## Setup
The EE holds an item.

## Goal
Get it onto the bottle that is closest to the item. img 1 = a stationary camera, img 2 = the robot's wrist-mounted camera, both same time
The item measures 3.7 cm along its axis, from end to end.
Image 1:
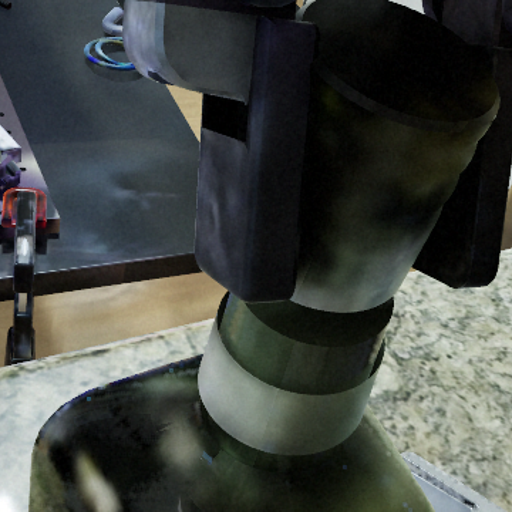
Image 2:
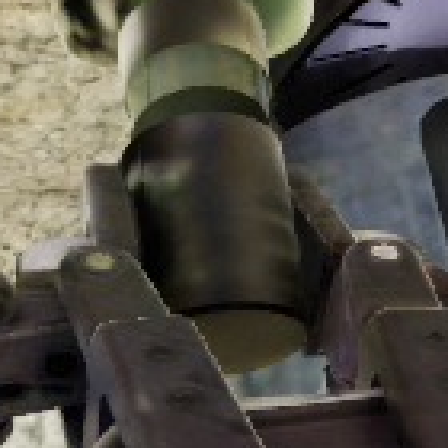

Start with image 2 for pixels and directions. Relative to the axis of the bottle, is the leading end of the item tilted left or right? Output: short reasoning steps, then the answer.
Leading end at (200, 162)
30 mm back along its center line: (216, 307)
If it were straight, that would be at (211, 301)
The difference has a component of 5.2 px right
At about 5.95 px/mm, that's 5.2 / 5.95 = 0.9 mm
Its rear end leans asin(0.9 / 30) = 2° that way, so its leading end points left
=> left
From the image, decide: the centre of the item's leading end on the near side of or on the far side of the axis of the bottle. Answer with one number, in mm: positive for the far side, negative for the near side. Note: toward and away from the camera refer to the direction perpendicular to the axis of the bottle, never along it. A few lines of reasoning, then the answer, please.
Image 2: leading end at (200, 162), bottle at (200, 135)
Image 1: leading end at (319, 240), bottle at (317, 286)
Let g be the gap along the axis, d the offset away from image 2's camera, and s the offset to the right in image 2
s ≈ -0.6 mm
In image 2 it looks 5.1 mm out along the axis: 0.76 g + 0.66 d = 5.1
In image 1 it looks 7.4 mm out along the axis: 0.75 g - 0.47 d + 0.47 s = 7.4
Solving: g = 8.8 mm, d = -2.4 mm
=> -2.4
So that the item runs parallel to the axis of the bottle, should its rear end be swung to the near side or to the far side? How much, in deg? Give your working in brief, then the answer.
If it were straight, the item would be seen about 51° from end-on
It's seen about 56° from end-on
Its rear end leans 56 - 51 = 5° to the far side, so its leading end points to the near side
=> 5 degrees to the near side
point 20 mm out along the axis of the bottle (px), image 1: (347, 196)
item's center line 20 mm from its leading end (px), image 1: (360, 149)
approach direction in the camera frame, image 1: [-0.31, 0.73, 0.61]
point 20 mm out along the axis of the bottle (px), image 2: (208, 217)
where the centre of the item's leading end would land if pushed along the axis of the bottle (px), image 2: (197, 127)
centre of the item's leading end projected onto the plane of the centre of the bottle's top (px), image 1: (307, 278)
